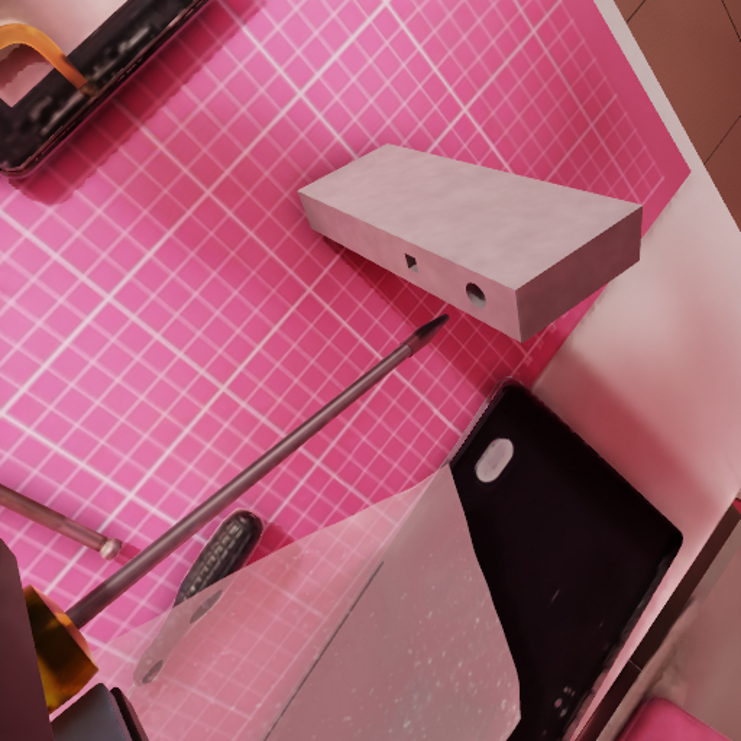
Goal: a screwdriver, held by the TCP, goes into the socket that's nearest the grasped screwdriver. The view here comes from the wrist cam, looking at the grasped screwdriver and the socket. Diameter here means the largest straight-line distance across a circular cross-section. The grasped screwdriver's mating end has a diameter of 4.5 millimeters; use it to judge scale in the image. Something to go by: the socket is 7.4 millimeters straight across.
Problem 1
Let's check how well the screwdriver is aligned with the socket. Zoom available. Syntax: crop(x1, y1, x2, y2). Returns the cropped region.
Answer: crop(360, 220, 560, 420)
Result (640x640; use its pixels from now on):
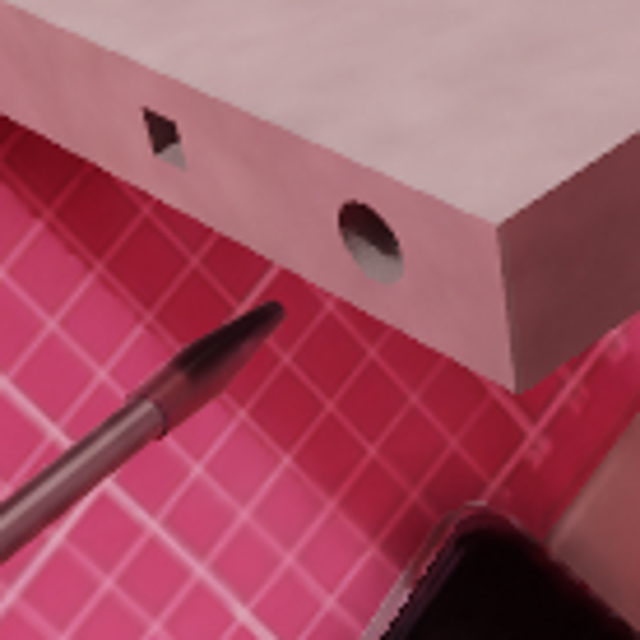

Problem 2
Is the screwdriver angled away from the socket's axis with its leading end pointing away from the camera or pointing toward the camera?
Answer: away

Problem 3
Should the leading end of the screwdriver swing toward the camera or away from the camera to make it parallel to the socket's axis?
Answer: toward
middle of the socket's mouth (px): (370, 243)
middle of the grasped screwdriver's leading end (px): (275, 310)
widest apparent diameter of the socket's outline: 96 px
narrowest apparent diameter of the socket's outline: 48 px
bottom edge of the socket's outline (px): (396, 283)
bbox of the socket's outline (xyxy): [338, 200, 404, 285]
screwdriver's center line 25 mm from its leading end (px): (71, 477)
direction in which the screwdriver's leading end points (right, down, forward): [0.63, -0.51, 0.58]
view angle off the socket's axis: 61 deg
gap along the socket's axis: 9.8 mm
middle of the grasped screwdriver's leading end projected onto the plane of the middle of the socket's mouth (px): (372, 247)
